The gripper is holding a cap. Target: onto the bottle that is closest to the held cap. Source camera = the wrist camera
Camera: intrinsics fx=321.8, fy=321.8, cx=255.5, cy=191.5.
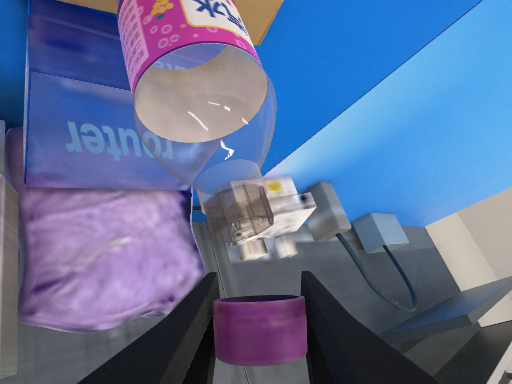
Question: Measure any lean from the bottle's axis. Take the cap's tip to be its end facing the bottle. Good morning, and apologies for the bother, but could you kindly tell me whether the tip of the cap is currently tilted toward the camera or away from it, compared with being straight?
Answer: Toward

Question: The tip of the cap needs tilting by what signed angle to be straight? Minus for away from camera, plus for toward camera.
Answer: -10.6°

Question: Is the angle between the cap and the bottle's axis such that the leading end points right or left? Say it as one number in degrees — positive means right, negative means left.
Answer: +15.2

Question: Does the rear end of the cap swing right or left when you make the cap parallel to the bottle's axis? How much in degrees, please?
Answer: 15.2° right

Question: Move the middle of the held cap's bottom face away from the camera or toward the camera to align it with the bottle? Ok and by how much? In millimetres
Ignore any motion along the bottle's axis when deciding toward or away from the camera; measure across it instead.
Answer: 2.7 mm away
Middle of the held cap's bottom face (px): [259, 298]
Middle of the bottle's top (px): [243, 229]
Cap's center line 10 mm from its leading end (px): [260, 330]
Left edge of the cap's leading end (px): [213, 300]
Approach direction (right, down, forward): [-0.30, -0.86, 0.40]
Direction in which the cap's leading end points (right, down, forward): [-0.04, -0.97, 0.24]

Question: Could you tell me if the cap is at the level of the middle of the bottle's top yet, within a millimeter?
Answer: No
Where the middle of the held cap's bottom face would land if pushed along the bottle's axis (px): [238, 229]
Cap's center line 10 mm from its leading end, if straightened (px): [268, 329]
